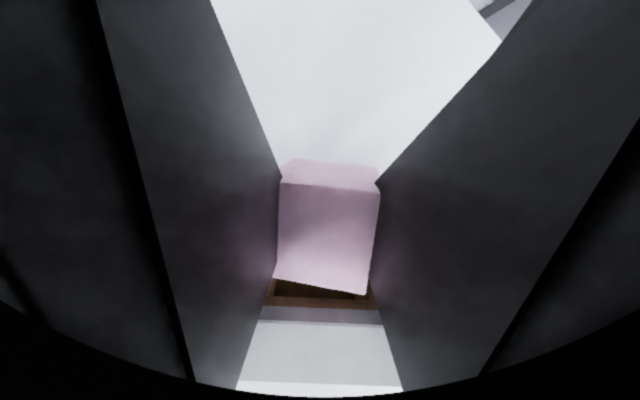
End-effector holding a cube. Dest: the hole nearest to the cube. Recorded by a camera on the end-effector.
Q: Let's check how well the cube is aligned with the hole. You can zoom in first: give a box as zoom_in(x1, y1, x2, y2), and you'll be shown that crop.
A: zoom_in(190, 150, 430, 390)
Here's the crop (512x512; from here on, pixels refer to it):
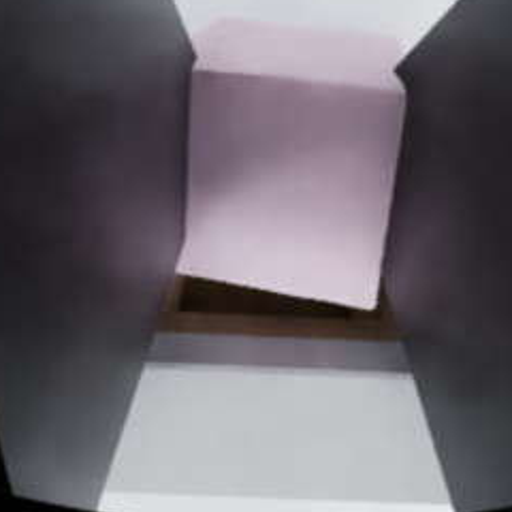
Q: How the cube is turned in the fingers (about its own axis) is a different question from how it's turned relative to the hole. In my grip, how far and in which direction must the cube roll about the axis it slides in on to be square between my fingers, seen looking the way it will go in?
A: 10.8° counterclockwise
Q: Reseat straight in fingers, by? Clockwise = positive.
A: -10.8°
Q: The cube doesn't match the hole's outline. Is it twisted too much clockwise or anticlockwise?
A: clockwise
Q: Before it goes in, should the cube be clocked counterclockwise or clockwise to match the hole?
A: counterclockwise
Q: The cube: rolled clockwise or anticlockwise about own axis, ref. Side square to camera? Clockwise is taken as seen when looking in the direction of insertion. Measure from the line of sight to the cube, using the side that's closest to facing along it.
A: Clockwise
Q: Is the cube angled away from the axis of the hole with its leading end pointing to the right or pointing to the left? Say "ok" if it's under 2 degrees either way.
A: ok
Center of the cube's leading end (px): x=280, y=230
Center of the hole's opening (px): x=271, y=244
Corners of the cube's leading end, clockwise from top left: x=214, y=172, x=379, y=198, x=376, y=314, x=150, y=271
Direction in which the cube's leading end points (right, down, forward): [-0.07, 0.93, 0.36]
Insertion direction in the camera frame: [-0.06, 0.92, 0.39]
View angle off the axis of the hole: 52.4 degrees
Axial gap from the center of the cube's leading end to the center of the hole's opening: 0.4 cm
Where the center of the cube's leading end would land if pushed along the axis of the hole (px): x=279, y=246
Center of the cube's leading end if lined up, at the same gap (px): x=272, y=228
